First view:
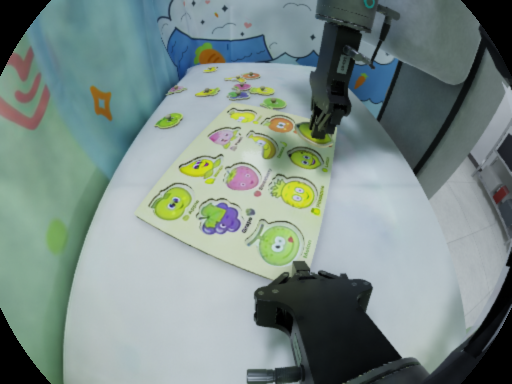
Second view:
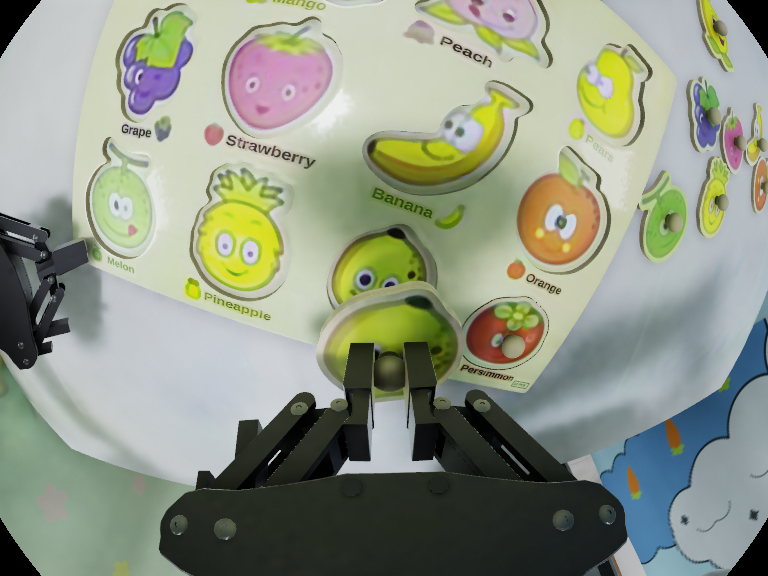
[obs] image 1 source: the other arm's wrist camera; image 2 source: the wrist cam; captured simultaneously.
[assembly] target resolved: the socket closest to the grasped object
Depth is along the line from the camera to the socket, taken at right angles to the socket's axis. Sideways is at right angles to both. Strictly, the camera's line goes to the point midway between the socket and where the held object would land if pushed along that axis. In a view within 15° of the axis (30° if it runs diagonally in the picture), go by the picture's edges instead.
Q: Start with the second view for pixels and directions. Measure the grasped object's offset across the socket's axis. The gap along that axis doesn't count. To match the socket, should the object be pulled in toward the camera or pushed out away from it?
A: Pulled in
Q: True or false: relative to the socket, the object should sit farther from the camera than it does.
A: False
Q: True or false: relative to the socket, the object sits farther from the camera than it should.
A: True
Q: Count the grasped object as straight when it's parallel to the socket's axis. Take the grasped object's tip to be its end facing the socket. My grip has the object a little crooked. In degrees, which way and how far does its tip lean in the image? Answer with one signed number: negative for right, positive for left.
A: -3.8°
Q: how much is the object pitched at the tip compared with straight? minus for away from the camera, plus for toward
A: +9.0°
